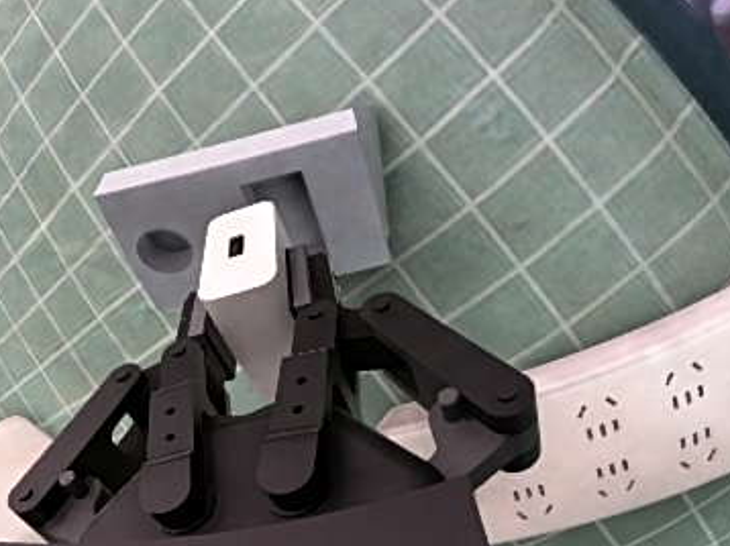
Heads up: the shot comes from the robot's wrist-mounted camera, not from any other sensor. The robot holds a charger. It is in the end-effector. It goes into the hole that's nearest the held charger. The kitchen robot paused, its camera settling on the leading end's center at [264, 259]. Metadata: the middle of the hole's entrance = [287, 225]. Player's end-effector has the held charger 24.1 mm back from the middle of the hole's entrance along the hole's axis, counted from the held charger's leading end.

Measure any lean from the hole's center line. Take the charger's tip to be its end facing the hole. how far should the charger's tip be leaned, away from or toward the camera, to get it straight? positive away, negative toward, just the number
-5°
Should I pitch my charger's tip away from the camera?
No.
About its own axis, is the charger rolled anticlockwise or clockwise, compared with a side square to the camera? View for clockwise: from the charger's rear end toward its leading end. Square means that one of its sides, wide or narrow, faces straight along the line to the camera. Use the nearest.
Anticlockwise
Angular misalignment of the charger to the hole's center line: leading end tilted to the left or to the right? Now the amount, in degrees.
Left, 2 degrees
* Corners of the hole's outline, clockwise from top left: [239, 185], [301, 169], [331, 260], [275, 273]
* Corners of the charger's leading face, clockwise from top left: [213, 218], [268, 199], [311, 295], [261, 311]
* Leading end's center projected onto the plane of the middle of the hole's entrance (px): [266, 223]
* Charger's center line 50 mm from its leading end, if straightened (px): [259, 356]
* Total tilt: 6 degrees
